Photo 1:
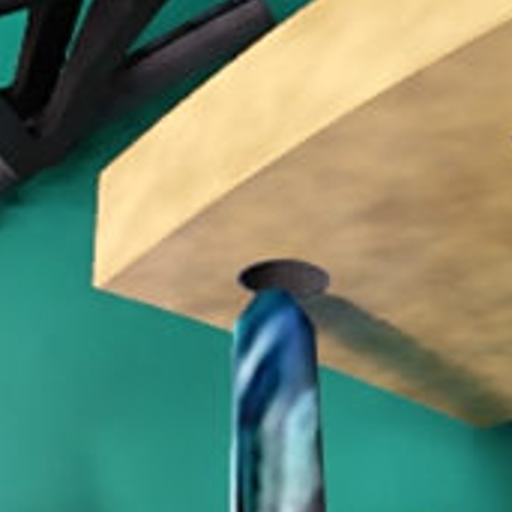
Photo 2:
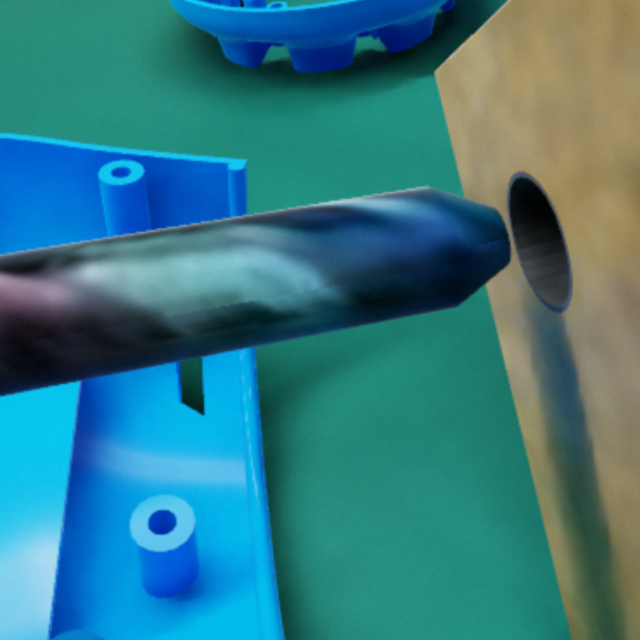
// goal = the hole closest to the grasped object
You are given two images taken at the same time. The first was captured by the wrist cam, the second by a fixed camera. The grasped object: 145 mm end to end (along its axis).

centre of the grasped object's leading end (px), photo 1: (274, 296)
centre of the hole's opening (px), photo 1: (283, 279)
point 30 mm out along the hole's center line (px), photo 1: (289, 463)
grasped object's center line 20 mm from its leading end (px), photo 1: (277, 412)
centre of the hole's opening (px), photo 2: (537, 241)
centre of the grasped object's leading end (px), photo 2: (499, 236)
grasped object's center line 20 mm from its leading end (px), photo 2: (296, 272)
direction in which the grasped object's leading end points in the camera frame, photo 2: [0.98, -0.18, 0.07]
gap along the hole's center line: 3 mm
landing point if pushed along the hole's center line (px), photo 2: (531, 228)
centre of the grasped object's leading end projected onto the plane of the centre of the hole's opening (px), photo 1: (273, 278)

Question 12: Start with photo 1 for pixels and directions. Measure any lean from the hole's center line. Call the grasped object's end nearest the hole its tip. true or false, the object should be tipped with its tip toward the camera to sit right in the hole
true

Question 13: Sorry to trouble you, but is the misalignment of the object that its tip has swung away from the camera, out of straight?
Yes

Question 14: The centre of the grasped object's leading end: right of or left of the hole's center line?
left

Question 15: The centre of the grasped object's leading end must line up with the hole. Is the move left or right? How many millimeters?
1 mm right
